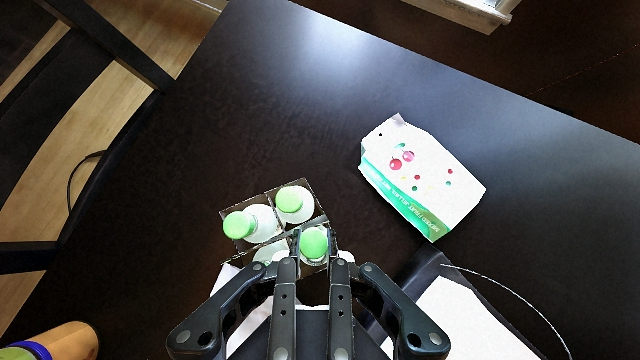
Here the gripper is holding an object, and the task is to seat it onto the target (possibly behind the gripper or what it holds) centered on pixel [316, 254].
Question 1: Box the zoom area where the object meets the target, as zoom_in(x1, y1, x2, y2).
zoom_in(270, 180, 370, 280)
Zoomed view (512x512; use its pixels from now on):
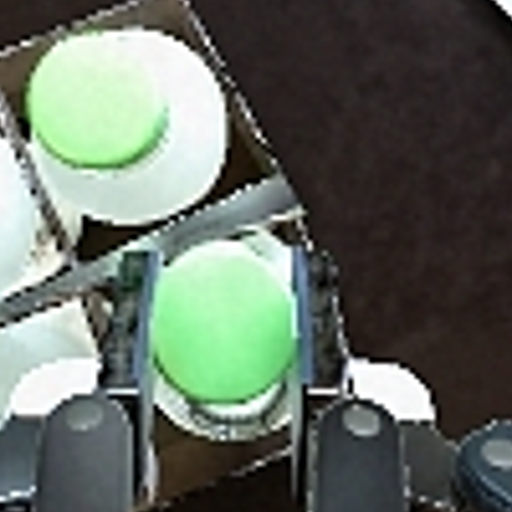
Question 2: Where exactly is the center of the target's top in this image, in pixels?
[235, 383]
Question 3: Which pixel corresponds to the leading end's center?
[223, 314]
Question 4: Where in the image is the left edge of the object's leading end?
[151, 315]
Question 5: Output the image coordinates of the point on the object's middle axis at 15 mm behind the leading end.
[223, 323]
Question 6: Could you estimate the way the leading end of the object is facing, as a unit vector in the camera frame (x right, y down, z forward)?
[-0.03, 0.20, 0.98]
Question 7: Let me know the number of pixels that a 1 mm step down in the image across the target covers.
5.9
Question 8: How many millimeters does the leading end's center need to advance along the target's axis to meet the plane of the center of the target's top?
Hard to tell from nearly end-on: about 0 to 17 mm. A look from the side would settle it.
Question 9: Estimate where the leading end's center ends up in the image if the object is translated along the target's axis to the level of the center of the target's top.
[223, 312]
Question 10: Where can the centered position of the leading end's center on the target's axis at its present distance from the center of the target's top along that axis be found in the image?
[235, 387]
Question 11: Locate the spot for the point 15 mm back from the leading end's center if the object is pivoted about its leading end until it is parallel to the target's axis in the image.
[223, 325]
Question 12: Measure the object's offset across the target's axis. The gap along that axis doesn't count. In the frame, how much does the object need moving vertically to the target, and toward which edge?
12 mm, toward the bottom edge
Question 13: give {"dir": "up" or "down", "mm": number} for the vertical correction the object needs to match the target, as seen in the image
{"dir": "down", "mm": 12}
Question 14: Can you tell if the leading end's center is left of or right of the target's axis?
left
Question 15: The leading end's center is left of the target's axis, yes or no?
yes
